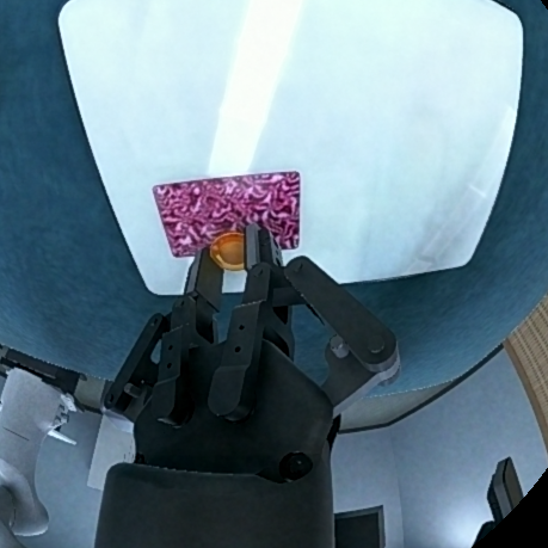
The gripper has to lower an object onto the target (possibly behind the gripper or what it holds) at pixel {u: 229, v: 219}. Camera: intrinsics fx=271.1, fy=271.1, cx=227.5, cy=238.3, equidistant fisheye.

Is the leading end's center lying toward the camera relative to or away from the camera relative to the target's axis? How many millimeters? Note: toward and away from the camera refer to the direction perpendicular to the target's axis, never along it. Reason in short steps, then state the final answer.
Leading end at [234, 248], target at [229, 219]
Gap along the axis ≈ 11.3 mm
Pushed straight on, it lands at [235, 237]
Its miss has a component of 18.3 px away from the camera
Scale that way ≈ 1.29 px/mm
Offset = 18.3 / 1.29 = 14.2 mm
Answer: away, 14.2 mm

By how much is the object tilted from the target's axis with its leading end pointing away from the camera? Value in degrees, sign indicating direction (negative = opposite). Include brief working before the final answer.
If it were straight, the object would be seen about 39° from end-on
It's seen about 40° from end-on
Its back end leans 40 - 39 = 1° away from the camera, so its leading end points toward the camera
Answer: -1

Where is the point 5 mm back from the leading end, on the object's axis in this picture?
[234, 254]

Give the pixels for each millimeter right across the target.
1.6

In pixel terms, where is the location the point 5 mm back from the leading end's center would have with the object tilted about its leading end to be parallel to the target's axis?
[234, 254]
